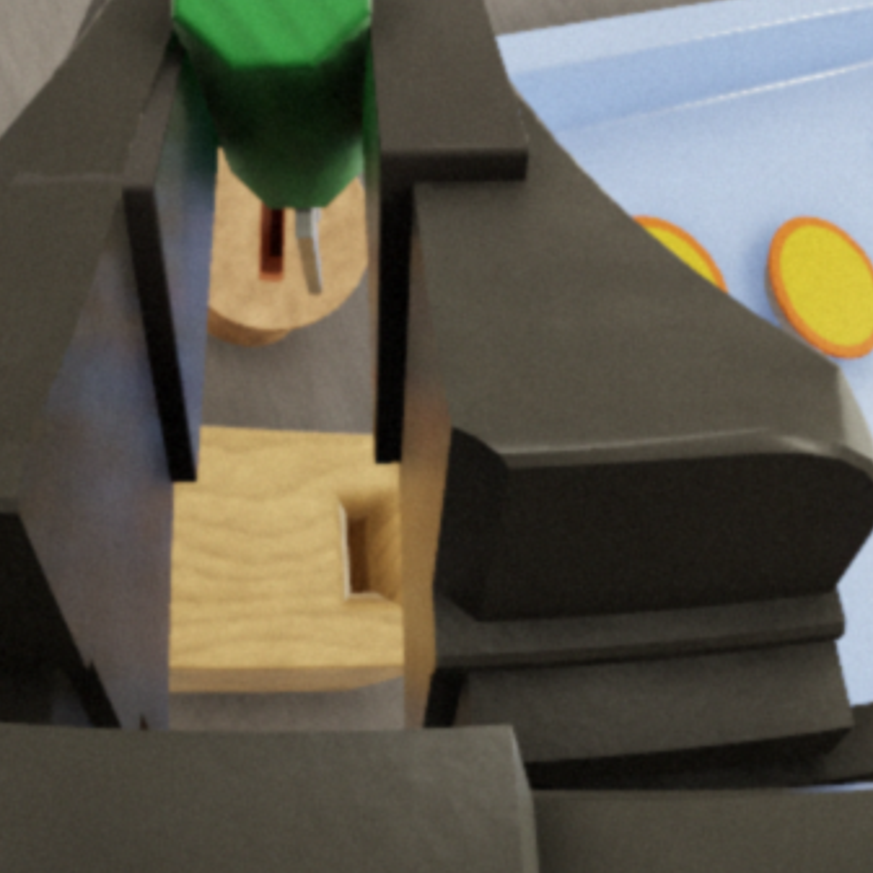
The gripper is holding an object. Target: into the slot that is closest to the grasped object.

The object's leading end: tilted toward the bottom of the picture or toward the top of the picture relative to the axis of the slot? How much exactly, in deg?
15° down
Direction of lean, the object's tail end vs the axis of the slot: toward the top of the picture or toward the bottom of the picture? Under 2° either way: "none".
Up
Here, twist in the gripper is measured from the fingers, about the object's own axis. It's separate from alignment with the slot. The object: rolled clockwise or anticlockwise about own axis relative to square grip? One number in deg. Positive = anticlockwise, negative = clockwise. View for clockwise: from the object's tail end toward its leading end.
0
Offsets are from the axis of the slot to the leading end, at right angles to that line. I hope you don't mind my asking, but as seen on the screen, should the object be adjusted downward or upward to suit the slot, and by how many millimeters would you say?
Upward, 2 mm
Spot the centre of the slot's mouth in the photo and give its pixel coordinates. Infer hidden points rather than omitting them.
(272, 232)
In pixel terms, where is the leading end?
(314, 252)
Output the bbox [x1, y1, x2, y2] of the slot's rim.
[260, 190, 284, 274]
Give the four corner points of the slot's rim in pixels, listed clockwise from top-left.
(262, 190), (284, 190), (281, 274), (260, 273)
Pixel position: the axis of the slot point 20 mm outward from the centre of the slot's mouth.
(267, 239)
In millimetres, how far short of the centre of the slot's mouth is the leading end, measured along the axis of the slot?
Hard to tell when looking along the axis: roughly 9 to 35 mm. A look from the side would help.
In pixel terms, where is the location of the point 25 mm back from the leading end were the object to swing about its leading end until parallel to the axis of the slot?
(312, 266)
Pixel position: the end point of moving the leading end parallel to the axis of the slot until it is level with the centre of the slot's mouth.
(316, 240)
